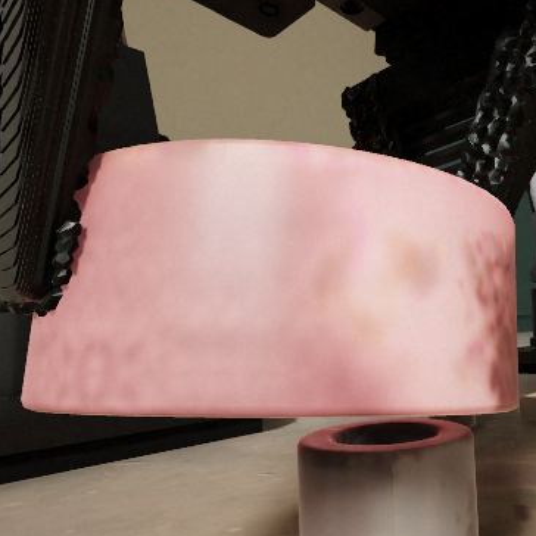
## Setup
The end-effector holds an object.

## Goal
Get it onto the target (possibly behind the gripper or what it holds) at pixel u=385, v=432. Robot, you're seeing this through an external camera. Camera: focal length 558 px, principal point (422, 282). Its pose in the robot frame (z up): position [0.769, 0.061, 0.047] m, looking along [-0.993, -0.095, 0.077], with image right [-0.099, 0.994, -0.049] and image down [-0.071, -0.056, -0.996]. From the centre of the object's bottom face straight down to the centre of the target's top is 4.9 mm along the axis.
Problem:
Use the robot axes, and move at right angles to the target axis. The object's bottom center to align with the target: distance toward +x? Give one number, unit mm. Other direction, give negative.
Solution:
-3.2
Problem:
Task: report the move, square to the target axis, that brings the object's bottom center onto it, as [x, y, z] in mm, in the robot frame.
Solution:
[-3.2, 14.1, 0.0]
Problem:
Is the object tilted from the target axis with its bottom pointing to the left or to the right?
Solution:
Left
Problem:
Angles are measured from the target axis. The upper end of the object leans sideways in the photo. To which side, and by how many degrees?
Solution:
Right, 4°
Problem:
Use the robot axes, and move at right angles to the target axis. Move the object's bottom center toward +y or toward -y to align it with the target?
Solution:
+y
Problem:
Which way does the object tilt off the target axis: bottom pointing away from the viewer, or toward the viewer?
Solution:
Toward
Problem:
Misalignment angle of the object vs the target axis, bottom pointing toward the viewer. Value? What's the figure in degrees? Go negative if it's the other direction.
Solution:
6
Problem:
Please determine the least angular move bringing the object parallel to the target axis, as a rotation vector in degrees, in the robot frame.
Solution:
[3, 7, 0]
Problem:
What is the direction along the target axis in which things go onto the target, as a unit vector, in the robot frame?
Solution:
[0.00, 0.00, -1.00]
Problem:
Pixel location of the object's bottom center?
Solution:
(292, 407)
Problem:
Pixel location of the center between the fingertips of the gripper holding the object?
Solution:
(286, 334)
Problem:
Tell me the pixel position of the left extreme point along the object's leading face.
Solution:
(50, 406)
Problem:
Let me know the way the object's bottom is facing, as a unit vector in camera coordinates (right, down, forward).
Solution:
[-0.01, 0.98, -0.19]
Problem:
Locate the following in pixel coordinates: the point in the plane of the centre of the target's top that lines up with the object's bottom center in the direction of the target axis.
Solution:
(293, 439)
